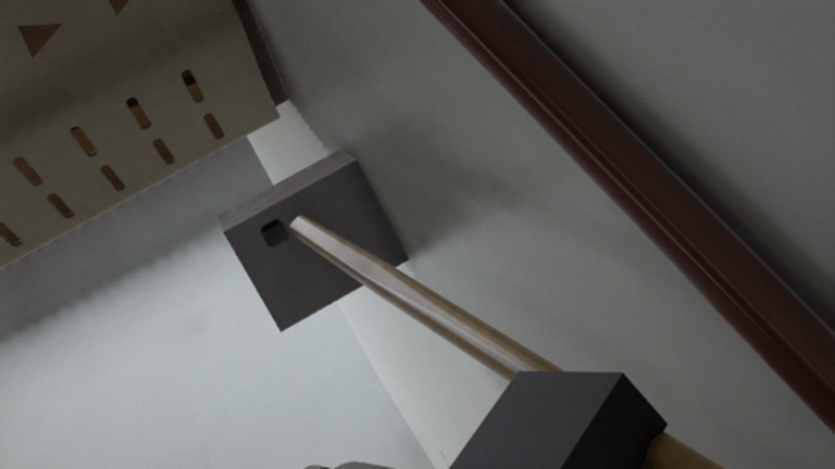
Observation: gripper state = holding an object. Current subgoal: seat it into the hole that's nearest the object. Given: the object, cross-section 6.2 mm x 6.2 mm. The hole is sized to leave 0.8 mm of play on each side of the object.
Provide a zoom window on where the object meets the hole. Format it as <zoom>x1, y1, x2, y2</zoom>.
<zoom>240, 160, 350, 270</zoom>
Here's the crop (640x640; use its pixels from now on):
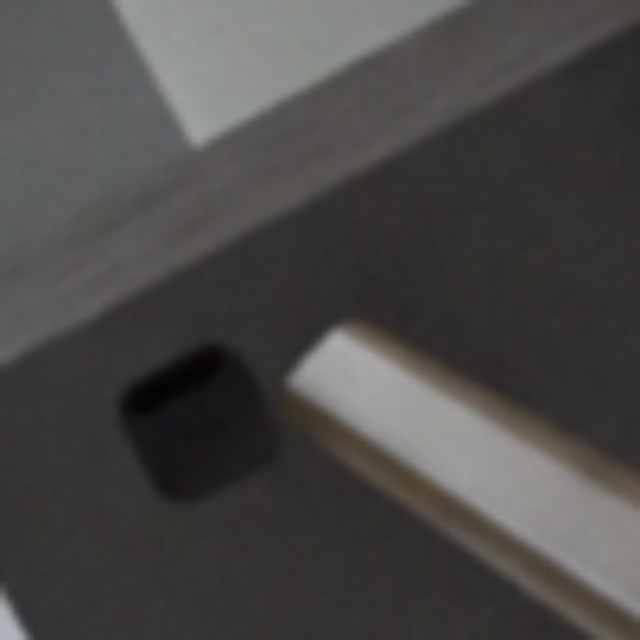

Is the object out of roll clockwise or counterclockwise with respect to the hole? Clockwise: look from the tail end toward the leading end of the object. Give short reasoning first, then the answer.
Across its leading end, its midline runs from [311, 434] to [396, 347]
Matched to the hole, that would run from [300, 420] to [406, 361]
So it's rolled about 16° counterclockwise
=> counterclockwise

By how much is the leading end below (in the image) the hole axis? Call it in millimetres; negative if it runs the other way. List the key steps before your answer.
Leading end at [353, 390], hole at [200, 425]
Gap along the axis ≈ 25.2 mm
Pushed straight in, it lands at [294, 315]
Its miss has a component of 105.6 px toward the top of the picture
Scale that way ≈ 17.7 px/mm
Offset = 105.6 / 17.7 = 6.0 mm
=> -6.0

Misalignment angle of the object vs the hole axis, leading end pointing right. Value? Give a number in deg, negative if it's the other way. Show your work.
Leading end at [353, 390]
50 mm back along its center line: [562, 521]
If it were straight, that would be at [504, 583]
The difference has a component of 59.2 px right
At about 23.14 px/mm, that's 59.2 / 23.14 = 2.6 mm
Its tail end leans asin(2.6 / 50) = 3° that way, so its leading end points left
=> -3

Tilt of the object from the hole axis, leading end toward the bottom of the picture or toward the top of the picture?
down

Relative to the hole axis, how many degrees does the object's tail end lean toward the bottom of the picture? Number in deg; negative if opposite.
-3

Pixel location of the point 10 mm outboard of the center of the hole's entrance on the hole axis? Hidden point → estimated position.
[219, 456]

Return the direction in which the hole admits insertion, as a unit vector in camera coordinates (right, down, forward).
[-0.24, -0.17, 0.95]

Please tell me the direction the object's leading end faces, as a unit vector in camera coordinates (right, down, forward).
[-0.29, -0.12, 0.95]
